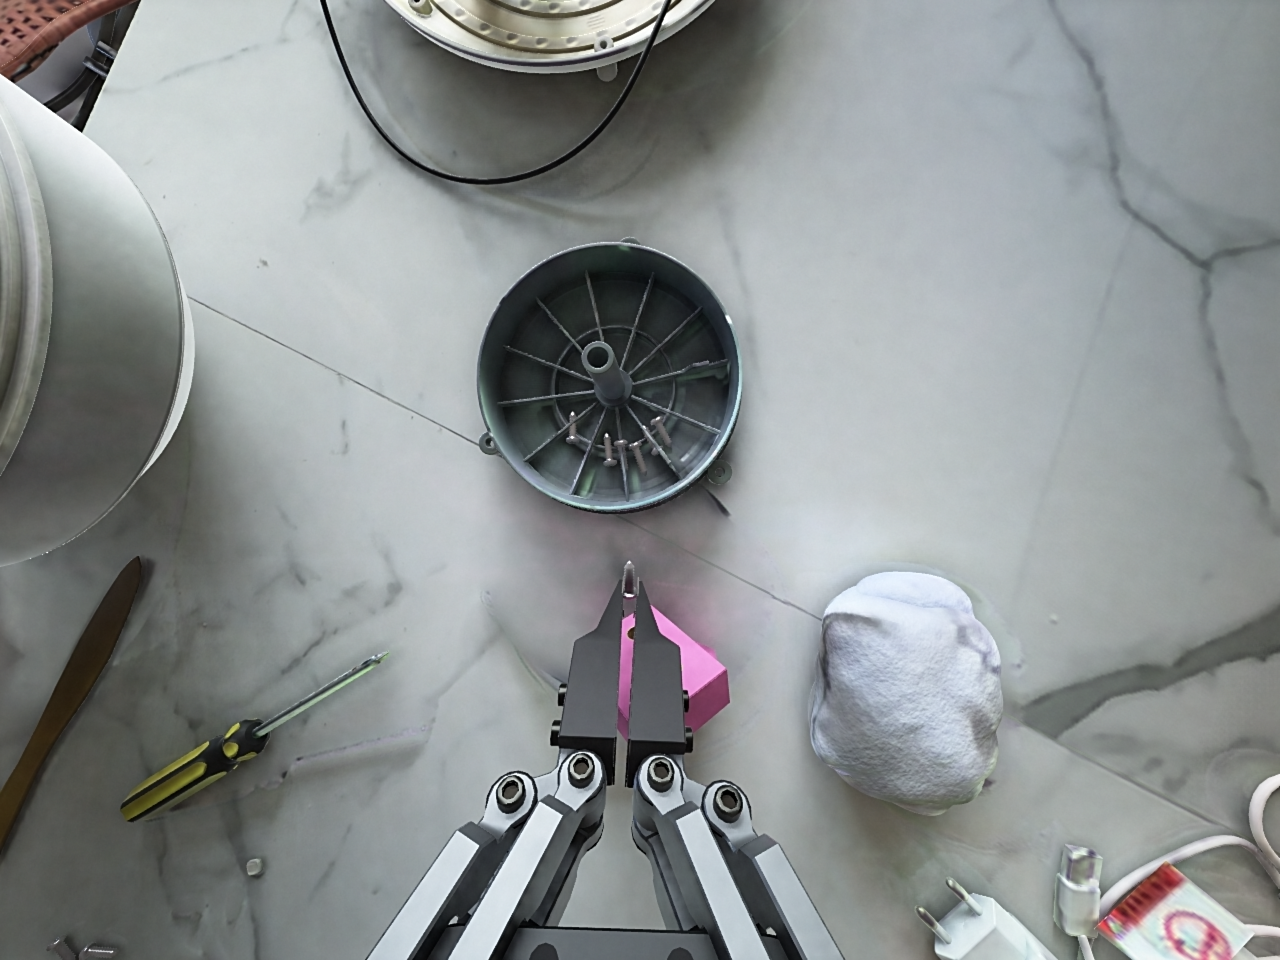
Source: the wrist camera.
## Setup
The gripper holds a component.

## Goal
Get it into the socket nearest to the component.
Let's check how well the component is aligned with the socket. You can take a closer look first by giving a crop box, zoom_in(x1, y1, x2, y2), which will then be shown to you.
zoom_in(570, 540, 720, 690)
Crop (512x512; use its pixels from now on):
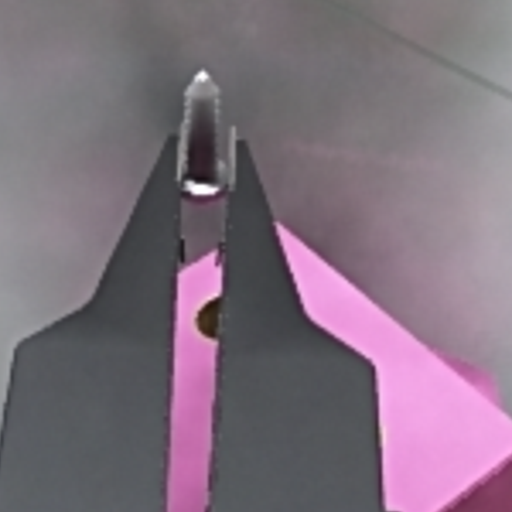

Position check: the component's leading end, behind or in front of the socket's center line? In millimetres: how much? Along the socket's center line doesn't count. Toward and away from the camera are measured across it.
In front, 4 mm

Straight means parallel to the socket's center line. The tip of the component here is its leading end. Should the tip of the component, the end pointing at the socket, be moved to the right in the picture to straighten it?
Yes

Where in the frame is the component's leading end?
[202, 191]

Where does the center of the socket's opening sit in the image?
[225, 317]

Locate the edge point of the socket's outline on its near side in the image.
[229, 339]

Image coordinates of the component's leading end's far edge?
[198, 172]

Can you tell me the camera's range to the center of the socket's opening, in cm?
17.2 cm

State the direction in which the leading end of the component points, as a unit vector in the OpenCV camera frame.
[-0.01, 0.90, 0.44]

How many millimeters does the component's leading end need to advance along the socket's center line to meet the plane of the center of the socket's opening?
21 mm

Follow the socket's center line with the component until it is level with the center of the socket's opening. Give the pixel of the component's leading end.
[232, 339]

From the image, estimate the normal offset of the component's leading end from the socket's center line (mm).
4 mm
